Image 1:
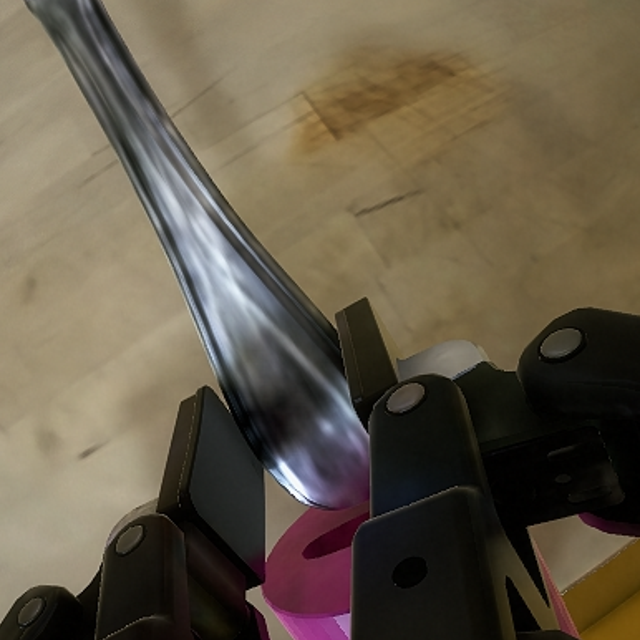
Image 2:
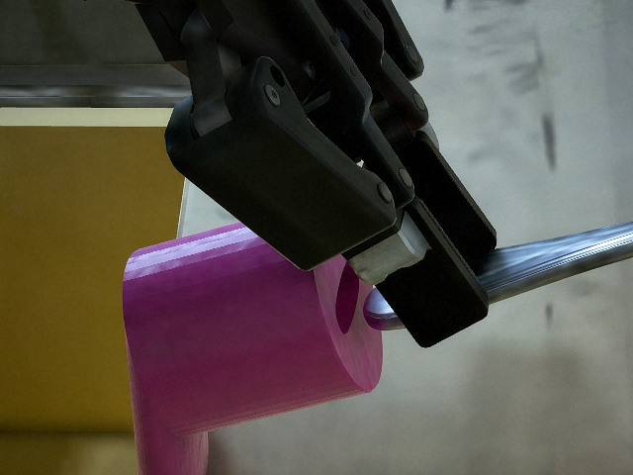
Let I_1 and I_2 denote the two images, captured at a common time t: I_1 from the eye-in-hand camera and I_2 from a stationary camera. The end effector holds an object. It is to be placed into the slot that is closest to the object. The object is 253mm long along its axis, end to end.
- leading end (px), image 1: (364, 500)
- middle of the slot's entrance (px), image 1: (374, 521)
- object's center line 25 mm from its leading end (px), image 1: (301, 399)
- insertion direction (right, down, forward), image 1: [0.49, 0.86, 0.15]
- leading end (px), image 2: (363, 310)
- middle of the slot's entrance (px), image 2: (347, 295)
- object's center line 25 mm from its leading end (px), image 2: (452, 287)
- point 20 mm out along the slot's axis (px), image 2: (418, 277)
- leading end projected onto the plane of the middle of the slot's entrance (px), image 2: (355, 312)
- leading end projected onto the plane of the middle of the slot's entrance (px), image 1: (370, 509)

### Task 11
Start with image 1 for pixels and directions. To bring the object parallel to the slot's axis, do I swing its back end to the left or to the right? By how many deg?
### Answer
1 degree right

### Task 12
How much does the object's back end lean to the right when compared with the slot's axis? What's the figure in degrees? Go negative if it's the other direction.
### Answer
-1

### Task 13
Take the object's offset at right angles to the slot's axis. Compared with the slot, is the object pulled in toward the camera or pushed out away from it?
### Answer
Pushed out

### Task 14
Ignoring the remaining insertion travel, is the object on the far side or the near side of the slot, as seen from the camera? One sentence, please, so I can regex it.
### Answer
It is on the far side.
